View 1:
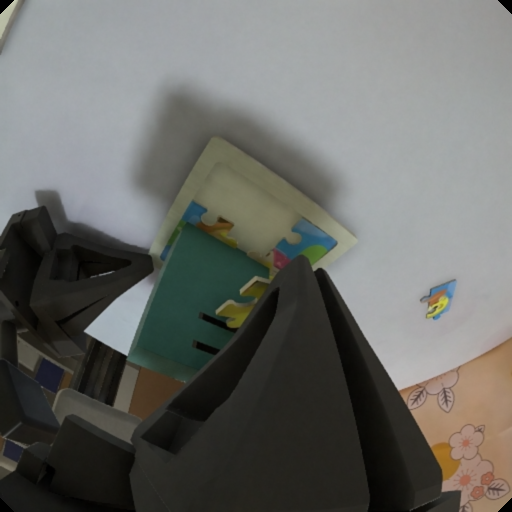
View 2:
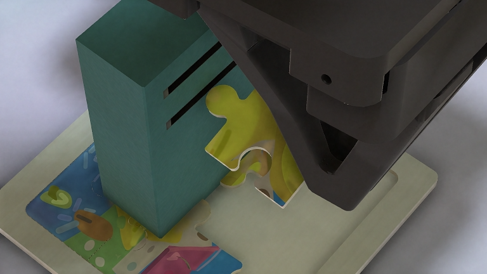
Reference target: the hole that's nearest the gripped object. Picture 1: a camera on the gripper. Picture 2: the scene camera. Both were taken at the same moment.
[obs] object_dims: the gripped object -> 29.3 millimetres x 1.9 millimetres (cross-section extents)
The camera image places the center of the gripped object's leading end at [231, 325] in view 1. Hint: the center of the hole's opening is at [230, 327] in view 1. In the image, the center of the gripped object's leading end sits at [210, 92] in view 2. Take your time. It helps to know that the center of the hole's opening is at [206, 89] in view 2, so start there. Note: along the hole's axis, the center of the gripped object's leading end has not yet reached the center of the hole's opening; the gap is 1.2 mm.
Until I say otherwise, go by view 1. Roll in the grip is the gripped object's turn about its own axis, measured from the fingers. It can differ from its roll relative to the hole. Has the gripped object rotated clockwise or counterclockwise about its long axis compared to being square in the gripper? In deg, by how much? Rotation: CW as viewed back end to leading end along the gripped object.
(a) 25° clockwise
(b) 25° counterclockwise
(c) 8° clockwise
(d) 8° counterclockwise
b
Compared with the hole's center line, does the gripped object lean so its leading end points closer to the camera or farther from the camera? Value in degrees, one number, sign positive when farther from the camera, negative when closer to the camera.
-1
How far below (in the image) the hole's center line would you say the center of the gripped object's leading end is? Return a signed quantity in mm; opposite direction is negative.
-0.5
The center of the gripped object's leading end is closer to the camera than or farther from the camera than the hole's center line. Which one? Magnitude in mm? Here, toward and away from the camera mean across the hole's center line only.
0.4 mm farther
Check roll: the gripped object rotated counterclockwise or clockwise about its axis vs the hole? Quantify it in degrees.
16° counterclockwise
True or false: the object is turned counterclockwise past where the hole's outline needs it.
True
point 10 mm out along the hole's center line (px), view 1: [241, 320]
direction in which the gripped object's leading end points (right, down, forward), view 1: [-0.60, 0.57, 0.56]
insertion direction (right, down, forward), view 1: [-0.59, 0.57, 0.57]
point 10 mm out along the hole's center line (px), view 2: [232, 107]
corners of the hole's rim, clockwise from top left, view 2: [170, 119], [240, 53], [240, 60], [171, 125]
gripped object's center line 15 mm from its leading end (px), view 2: [249, 120]
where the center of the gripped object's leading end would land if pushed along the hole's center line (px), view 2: [207, 90]
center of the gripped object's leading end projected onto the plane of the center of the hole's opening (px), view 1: [229, 326]
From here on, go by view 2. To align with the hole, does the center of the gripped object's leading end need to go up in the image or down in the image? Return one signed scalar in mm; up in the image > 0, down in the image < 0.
0.1
